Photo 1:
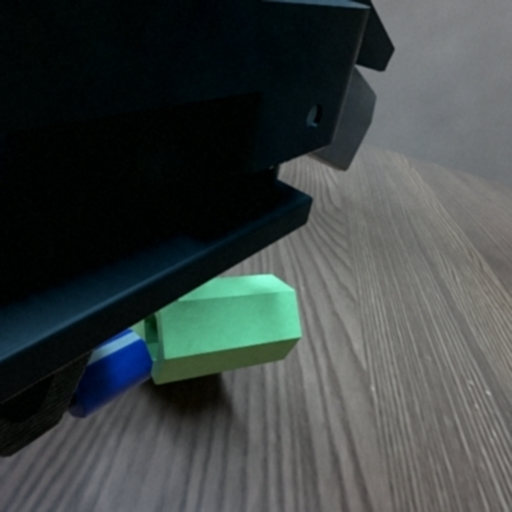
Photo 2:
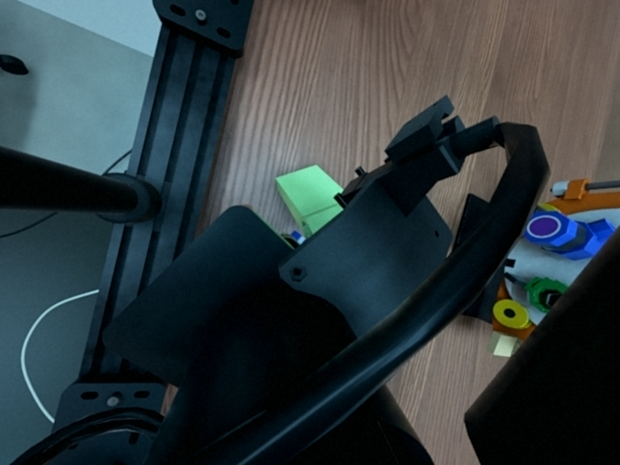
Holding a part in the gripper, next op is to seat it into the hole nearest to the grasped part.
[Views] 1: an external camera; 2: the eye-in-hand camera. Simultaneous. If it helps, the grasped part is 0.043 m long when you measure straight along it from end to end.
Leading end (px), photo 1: (135, 353)
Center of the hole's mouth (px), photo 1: (150, 332)
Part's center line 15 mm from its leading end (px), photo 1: (92, 376)
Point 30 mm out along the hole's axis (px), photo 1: (48, 345)
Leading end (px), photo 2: (301, 236)
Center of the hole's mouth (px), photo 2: (306, 230)
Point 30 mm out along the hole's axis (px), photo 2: (274, 243)
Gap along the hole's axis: 5 mm
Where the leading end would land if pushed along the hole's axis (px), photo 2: (306, 234)
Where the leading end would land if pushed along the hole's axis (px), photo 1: (152, 351)

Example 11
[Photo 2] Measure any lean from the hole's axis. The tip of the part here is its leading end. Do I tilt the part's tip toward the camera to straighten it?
No.

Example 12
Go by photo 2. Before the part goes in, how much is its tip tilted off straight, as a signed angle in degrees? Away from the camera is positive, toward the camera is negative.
-4.3°

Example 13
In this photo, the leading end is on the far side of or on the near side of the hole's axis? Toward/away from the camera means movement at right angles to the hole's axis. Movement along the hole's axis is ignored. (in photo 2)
Far side

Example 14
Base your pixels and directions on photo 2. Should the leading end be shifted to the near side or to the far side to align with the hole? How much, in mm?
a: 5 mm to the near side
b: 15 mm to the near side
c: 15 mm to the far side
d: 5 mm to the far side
a

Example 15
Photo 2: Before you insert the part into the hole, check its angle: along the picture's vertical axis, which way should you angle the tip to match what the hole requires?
Down

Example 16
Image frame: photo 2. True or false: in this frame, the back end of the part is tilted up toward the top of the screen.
False
